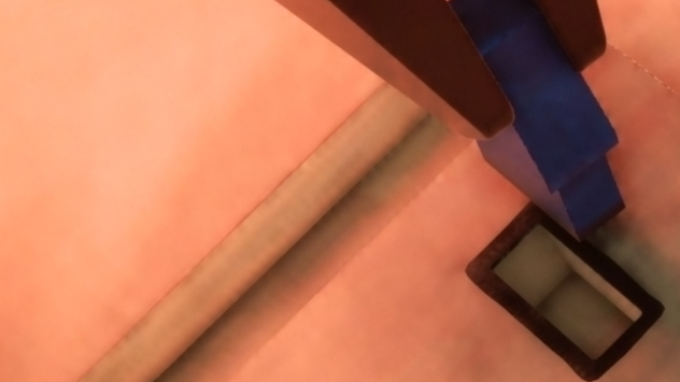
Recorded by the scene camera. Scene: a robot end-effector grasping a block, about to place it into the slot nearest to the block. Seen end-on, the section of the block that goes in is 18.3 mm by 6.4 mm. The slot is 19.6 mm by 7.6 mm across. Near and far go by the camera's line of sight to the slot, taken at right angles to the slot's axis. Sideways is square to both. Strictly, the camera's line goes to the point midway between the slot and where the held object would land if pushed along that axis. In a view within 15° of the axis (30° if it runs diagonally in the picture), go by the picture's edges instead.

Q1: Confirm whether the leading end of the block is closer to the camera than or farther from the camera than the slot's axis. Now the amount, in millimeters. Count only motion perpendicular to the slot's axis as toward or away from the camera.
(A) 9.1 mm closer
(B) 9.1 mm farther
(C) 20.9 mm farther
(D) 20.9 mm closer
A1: B

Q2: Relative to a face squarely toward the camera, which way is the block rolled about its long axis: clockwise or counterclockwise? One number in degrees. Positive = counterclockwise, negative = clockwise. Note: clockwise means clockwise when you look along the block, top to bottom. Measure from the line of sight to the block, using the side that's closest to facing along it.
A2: 20

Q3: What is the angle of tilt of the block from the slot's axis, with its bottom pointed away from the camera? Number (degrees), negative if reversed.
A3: -3

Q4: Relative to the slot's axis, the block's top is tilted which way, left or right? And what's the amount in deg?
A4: 9° right
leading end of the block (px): [553, 183]
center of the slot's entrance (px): [564, 289]
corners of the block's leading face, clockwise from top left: [484, 160], [528, 126], [626, 207], [580, 242]
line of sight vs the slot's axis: 38°
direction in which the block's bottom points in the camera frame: [0.30, 0.64, 0.71]
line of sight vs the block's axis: 44°

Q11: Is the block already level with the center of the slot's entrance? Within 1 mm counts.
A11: no
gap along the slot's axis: 4.7 mm
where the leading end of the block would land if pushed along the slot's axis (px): [570, 205]
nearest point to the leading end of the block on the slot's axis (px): [548, 268]
